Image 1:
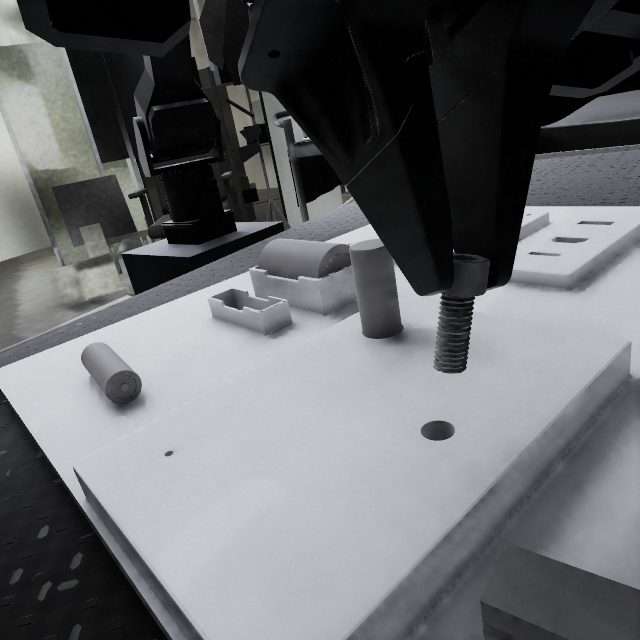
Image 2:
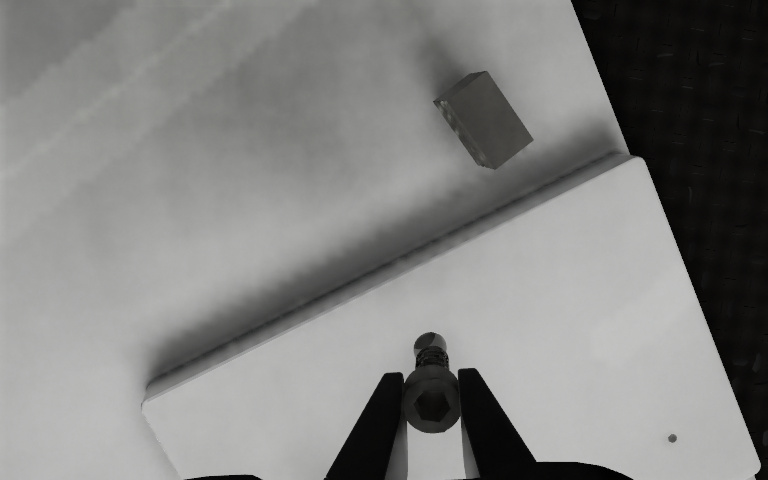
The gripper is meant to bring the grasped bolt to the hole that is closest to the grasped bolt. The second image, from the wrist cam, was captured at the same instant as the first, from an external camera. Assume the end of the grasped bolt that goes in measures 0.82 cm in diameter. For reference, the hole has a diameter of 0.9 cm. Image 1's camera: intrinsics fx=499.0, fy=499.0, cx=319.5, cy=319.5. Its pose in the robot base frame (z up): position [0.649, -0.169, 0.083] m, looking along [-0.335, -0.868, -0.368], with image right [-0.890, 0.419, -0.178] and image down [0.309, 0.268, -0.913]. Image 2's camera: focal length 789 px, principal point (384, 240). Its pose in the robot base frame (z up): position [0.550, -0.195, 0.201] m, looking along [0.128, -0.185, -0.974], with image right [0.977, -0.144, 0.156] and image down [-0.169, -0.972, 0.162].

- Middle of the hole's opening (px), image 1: (437, 430)
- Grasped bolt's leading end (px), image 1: (449, 368)
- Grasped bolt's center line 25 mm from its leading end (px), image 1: (460, 271)
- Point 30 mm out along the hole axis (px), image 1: (426, 330)
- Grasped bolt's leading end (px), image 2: (432, 361)
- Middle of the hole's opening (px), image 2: (430, 348)
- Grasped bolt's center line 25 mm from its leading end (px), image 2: (431, 400)
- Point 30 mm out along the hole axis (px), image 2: (457, 386)
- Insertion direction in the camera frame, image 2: [-0.16, -0.16, 0.97]
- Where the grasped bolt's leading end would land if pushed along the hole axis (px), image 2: (416, 338)
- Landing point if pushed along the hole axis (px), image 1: (455, 431)
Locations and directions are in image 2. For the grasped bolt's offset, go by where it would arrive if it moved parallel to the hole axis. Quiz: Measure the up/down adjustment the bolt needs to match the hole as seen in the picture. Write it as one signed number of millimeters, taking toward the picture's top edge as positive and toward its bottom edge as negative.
-3 mm
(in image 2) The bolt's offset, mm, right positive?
-4 mm
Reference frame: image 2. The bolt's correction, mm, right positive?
4 mm
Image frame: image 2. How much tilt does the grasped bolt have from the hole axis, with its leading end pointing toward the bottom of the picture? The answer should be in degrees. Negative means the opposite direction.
-1
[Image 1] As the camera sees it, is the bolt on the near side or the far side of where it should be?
the near side
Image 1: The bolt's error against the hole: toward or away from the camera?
Toward
